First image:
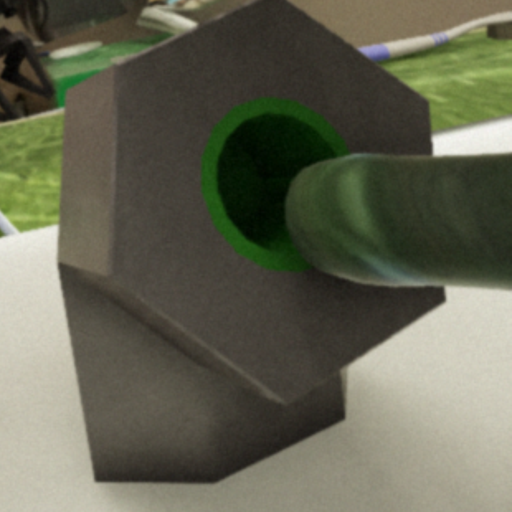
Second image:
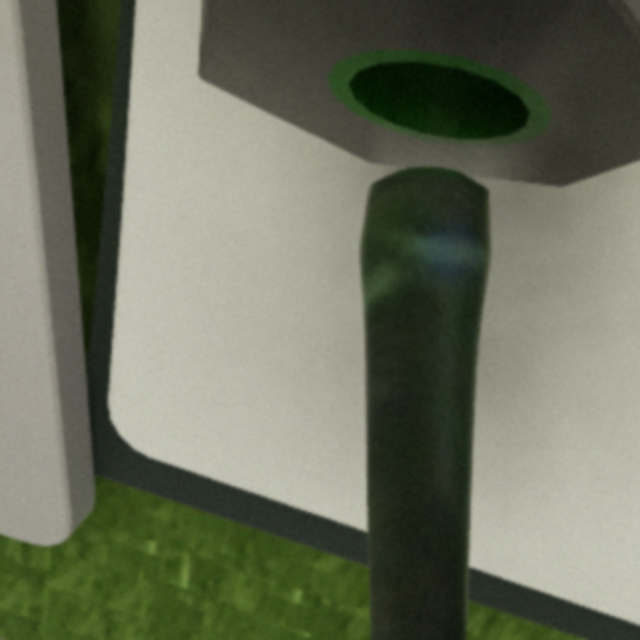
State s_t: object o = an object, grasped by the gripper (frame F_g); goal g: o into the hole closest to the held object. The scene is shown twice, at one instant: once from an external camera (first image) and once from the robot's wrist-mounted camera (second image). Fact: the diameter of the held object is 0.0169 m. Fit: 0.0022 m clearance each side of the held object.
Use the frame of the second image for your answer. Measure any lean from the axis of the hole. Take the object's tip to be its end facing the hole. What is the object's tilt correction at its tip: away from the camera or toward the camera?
The tip needs 2° away from the camera.

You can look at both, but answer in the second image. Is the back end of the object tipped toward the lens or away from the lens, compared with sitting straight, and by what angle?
Away from the lens, 2°

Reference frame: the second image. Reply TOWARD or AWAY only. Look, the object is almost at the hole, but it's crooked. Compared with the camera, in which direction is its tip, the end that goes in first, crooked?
TOWARD

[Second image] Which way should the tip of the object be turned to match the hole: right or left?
Right

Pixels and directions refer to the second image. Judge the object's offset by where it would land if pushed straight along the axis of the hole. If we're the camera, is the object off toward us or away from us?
away from us

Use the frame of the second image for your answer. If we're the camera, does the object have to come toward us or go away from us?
toward us
